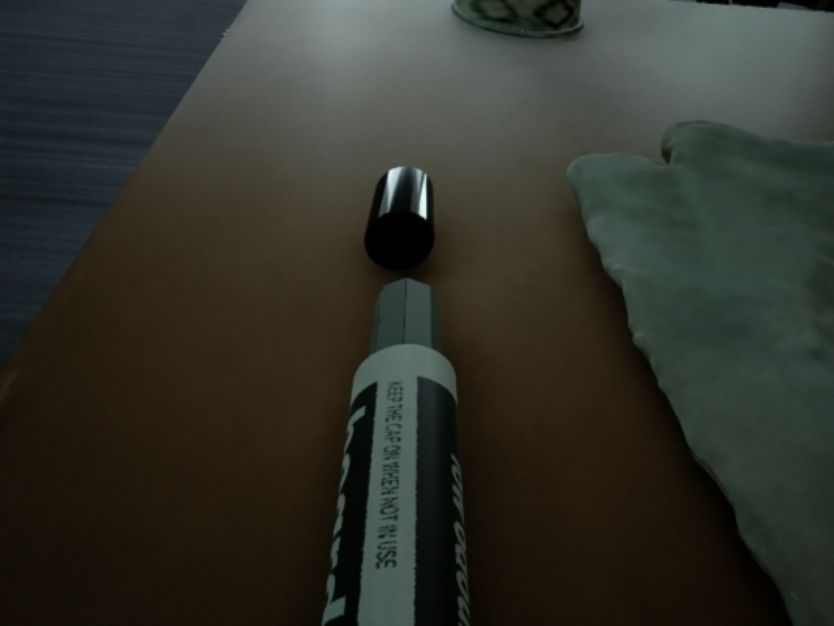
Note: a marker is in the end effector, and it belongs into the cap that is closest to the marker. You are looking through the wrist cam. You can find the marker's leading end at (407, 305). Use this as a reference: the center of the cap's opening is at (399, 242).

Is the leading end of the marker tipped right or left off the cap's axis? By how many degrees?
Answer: Left, 1°
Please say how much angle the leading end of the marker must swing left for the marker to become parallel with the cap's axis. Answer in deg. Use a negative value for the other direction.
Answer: -1
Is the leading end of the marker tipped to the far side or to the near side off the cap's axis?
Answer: Far side
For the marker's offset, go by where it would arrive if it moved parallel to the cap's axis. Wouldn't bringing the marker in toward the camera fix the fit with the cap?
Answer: No
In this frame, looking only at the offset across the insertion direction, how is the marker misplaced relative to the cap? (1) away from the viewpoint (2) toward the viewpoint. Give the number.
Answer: 2
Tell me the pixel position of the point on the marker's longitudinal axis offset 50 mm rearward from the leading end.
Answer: (400, 497)
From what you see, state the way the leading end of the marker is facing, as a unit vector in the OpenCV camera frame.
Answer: [0.01, -0.57, 0.82]
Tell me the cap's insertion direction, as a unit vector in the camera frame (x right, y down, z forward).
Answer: [0.04, -0.64, 0.77]
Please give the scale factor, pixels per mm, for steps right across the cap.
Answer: 4.1
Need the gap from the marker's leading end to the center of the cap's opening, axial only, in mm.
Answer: 27 mm
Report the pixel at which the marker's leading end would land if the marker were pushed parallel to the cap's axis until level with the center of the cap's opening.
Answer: (412, 236)
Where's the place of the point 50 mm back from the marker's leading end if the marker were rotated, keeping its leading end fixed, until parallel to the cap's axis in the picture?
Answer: (391, 515)
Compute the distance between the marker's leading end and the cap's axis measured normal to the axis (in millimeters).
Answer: 4 mm
